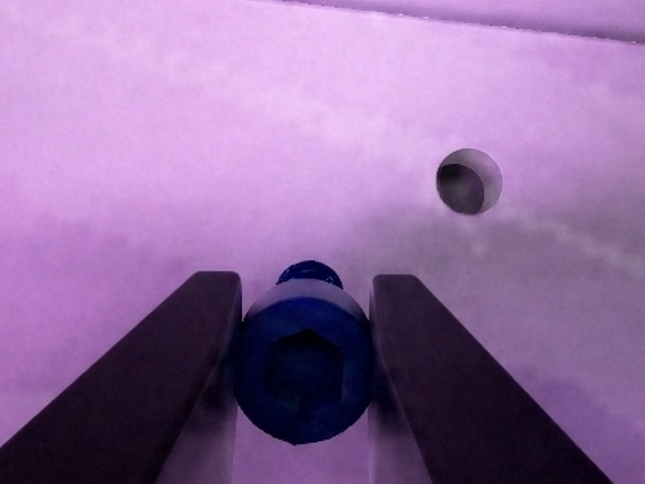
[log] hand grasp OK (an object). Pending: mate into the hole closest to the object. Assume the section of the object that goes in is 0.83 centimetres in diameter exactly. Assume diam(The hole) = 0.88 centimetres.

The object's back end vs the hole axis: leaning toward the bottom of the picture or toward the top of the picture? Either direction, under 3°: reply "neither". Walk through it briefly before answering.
Leading end at [309, 294]
20 mm back along its center line: [304, 342]
If it were straight, that would be at [302, 294]
The difference has a component of 47.8 px toward the bottom of the picture
At about 10.74 px/mm, that's 47.8 / 10.74 = 4.5 mm
Its back end leans asin(4.5 / 20) = 13° that way, so its leading end points toward the top of the picture
Answer: Down

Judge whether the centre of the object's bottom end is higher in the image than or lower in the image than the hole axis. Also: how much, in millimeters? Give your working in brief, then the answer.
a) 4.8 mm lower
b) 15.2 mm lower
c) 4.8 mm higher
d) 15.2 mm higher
Leading end at [309, 294], hole at [469, 181]
Gap along the axis ≈ 12.4 mm
Pushed straight in, it lands at [311, 294]
Its miss has a component of 113.2 px toward the bottom of the picture
Scale that way ≈ 7.46 px/mm
Offset = 113.2 / 7.46 = 15.2 mm
Answer: b

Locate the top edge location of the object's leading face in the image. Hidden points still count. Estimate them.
[309, 259]

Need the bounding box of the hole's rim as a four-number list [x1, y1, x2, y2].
[436, 148, 501, 214]

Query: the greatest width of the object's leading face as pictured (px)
70

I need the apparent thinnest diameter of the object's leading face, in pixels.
68

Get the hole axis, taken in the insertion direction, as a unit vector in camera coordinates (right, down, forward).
[-0.04, 0.19, 0.98]

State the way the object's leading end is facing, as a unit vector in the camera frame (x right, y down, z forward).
[-0.04, -0.03, 1.00]

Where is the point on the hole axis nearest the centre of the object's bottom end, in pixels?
[485, 168]

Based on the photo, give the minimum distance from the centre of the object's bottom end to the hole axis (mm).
26.2
